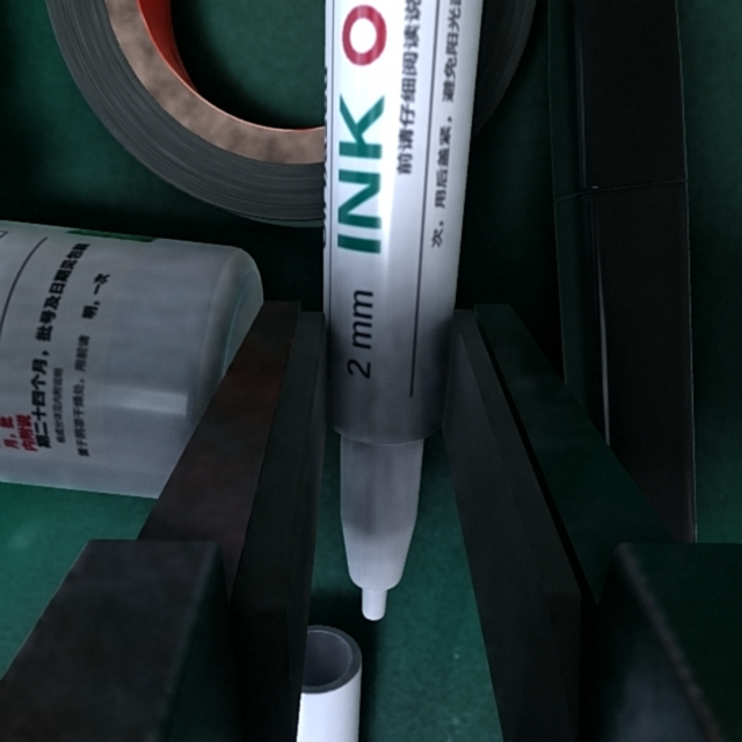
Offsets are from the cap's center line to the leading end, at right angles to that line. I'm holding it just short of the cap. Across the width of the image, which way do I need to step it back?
To the left.

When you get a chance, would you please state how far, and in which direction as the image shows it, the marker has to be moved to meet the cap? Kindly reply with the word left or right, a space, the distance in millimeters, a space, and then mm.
left 8.6 mm

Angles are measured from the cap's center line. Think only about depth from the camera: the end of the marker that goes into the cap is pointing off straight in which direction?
Away from the camera

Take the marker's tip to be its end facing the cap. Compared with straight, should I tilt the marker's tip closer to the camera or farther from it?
Closer to the camera.

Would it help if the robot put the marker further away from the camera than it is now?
Yes

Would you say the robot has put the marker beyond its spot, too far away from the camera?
No

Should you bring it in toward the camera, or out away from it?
Out away from it
